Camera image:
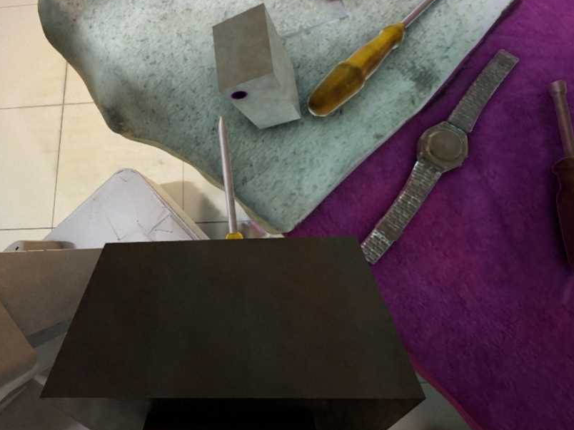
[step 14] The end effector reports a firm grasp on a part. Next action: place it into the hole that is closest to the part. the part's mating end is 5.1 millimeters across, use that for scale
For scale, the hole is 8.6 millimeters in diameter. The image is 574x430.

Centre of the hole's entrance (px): (239, 95)
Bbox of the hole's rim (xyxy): [232, 91, 246, 98]
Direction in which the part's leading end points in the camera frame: [-0.10, -0.99, 0.08]
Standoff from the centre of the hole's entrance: 13 mm
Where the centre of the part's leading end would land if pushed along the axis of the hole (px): (219, 96)

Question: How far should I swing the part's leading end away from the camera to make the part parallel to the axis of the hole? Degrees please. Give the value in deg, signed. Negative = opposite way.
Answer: +7

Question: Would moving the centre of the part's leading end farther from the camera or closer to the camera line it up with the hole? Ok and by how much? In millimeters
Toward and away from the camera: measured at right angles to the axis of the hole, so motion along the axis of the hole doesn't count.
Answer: Farther, 1 mm

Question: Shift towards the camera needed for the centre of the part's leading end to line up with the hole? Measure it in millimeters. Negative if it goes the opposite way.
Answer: -1

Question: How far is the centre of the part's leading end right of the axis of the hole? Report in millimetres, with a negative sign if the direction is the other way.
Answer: -12

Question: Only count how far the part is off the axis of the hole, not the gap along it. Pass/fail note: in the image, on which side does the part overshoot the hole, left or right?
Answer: Left
